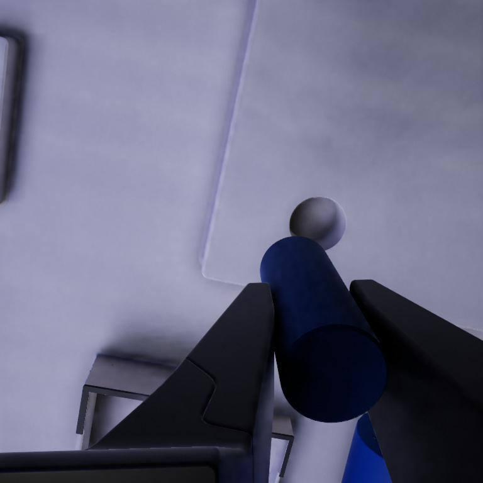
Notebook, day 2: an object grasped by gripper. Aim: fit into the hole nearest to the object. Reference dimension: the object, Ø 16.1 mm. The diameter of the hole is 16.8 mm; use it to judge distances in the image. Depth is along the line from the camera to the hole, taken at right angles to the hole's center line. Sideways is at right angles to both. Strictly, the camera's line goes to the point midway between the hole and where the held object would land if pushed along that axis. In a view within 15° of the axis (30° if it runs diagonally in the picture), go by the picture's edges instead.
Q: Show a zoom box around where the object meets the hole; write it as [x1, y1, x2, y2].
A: [130, 130, 430, 430]
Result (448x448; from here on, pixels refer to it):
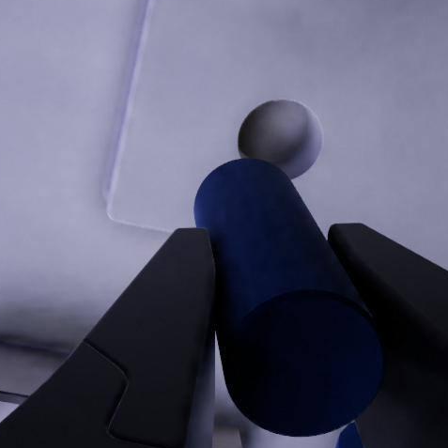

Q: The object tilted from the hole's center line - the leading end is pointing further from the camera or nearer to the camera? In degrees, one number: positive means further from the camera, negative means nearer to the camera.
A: 1
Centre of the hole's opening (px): (280, 140)
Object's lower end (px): (245, 207)
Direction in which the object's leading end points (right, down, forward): [-0.03, -0.27, 0.96]
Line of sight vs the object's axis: 20°
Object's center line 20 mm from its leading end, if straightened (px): (265, 257)
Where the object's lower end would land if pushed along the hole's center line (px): (220, 142)
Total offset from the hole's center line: 12 mm
